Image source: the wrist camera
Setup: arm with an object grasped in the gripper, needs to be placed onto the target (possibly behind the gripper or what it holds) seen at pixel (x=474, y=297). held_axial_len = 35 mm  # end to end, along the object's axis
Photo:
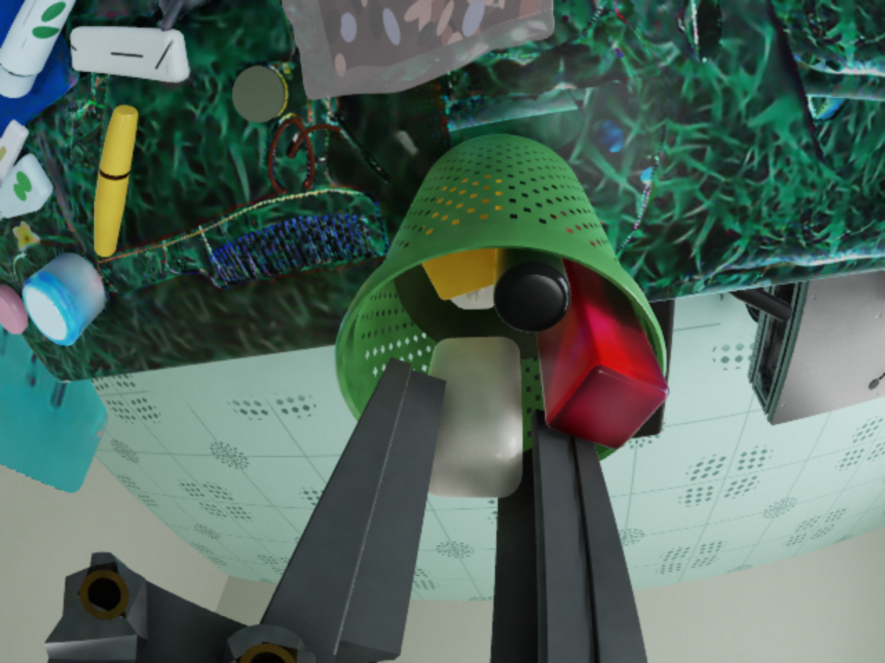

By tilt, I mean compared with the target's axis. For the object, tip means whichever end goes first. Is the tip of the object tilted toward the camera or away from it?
away

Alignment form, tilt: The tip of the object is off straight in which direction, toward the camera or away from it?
The tip is off straight by 4° away from the camera.

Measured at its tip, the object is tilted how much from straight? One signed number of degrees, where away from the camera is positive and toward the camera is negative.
+4°

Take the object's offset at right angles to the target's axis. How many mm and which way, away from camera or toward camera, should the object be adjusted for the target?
10 mm away from the camera.

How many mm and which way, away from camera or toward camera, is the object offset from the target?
10 mm toward the camera.

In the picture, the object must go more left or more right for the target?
More left

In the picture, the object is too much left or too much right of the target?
Too much right

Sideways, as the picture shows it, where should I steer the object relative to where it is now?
Further left
